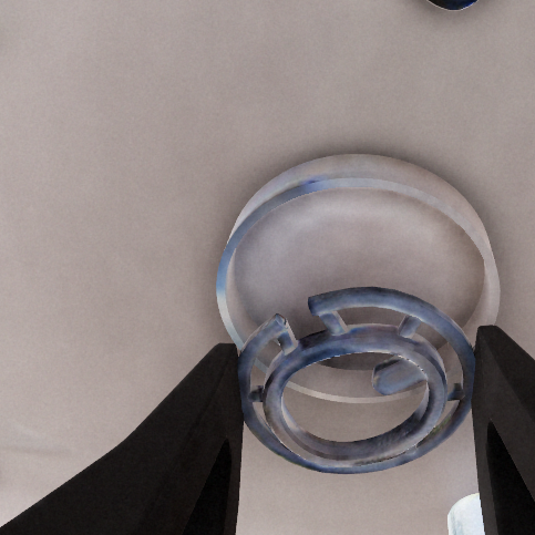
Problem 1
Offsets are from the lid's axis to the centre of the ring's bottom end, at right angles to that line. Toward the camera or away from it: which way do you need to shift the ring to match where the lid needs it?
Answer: Toward
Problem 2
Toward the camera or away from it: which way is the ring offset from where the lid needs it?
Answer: Away
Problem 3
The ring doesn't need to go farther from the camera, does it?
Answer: No, it doesn't.
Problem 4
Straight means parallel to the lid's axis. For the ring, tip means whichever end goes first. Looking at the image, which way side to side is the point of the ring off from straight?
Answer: Left
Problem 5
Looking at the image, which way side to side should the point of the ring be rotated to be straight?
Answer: Right
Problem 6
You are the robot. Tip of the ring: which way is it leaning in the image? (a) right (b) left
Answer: b
